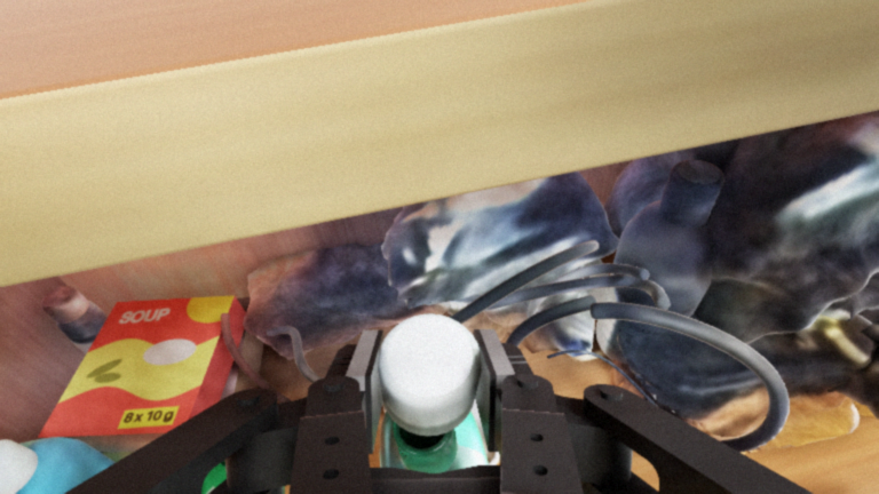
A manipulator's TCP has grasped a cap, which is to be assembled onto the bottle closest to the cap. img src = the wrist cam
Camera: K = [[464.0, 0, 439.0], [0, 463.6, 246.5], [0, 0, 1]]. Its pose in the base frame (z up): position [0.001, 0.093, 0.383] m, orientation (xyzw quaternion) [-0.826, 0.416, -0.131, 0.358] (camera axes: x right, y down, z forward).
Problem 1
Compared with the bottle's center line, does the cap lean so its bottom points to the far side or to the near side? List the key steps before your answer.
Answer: Bottom at (428, 387)
20 mm back along its center line: (429, 361)
If it were straight, that would be at (422, 355)
The difference has a component of 6.7 px to the near side
At about 2.91 px/mm, that's 6.7 / 2.91 = 2.3 mm
Its back end leans asin(2.3 / 20) = 7° that way, so its bottom points to the far side
Final answer: Far side

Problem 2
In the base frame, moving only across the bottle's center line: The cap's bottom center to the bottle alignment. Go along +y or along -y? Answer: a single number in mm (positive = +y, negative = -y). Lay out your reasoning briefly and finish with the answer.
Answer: Move right ≈ -4.8 mm, along [0.78, -0.62, 0.00]
Move to the far side ≈ -0.9 mm, along [0.62, 0.78, 0.00]
y: -4.8 × -0.62 + -0.9 × 0.78 = 2.3 mm
Final answer: 2.3

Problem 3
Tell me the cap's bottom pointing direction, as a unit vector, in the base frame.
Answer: [0.00, 0.15, -0.99]

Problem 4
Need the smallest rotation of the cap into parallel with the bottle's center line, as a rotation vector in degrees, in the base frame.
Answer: [-8, 0, 0]

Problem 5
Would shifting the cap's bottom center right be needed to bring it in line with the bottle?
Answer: No

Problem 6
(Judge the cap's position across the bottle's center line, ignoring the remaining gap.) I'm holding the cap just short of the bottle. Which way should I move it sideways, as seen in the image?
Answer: Left.

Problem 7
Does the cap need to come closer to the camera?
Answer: Yes.

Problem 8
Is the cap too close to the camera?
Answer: No.

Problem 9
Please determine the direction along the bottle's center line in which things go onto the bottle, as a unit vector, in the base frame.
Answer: [0.00, 0.00, -1.00]

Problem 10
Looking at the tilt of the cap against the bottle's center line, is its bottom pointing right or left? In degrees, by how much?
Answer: Left, 5 degrees

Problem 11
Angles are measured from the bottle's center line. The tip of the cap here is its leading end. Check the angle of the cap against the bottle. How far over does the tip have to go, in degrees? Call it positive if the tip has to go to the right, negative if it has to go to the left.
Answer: +5°
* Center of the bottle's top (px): (422, 423)
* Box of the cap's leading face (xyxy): [382, 345, 475, 435]
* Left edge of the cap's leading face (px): (382, 398)
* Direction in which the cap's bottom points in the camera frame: [-0.03, 0.63, 0.77]
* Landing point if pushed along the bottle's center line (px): (435, 418)
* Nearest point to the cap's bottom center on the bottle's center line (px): (415, 393)
